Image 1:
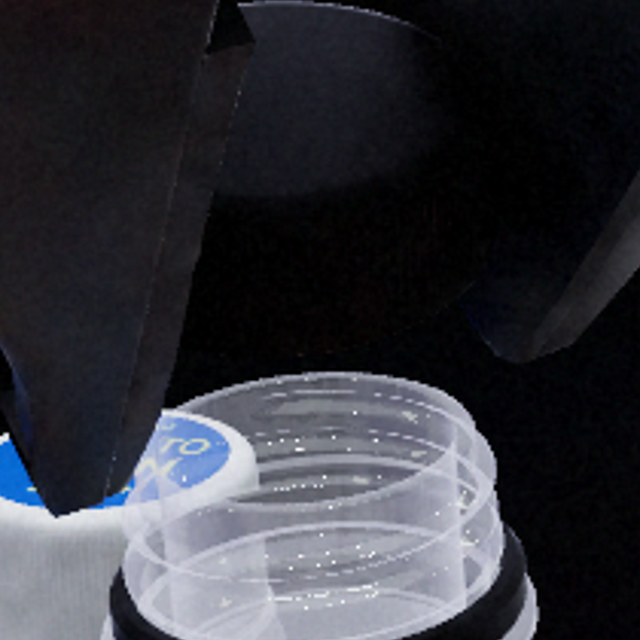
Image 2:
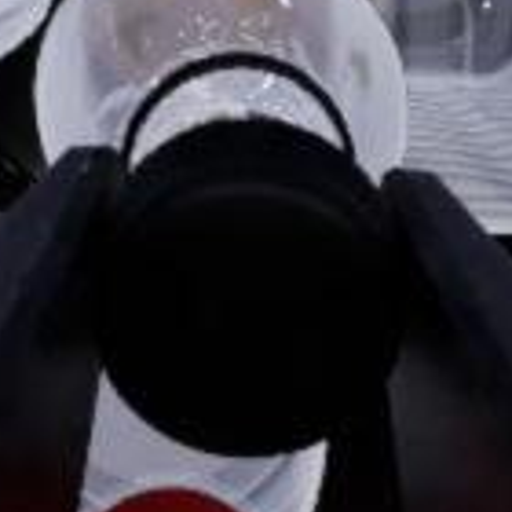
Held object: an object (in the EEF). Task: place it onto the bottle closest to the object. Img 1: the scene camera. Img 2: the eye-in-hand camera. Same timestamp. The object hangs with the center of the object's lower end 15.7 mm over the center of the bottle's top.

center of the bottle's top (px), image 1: (305, 436)
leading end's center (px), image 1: (280, 237)
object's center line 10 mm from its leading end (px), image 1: (272, 114)
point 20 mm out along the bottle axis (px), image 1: (282, 177)
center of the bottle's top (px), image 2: (243, 204)
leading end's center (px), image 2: (248, 253)
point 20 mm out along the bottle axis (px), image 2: (256, 270)
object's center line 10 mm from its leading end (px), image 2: (247, 314)
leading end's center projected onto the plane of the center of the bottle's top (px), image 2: (238, 203)
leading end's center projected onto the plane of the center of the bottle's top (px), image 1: (298, 438)
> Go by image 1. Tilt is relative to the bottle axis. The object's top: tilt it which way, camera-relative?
Away from the camera.
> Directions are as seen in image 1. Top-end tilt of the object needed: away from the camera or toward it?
The top end needs tilting 13° away from the camera.
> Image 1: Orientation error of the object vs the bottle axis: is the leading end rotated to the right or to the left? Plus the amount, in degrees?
left, 1°
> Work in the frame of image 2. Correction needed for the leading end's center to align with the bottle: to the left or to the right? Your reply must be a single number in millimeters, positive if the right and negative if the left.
1
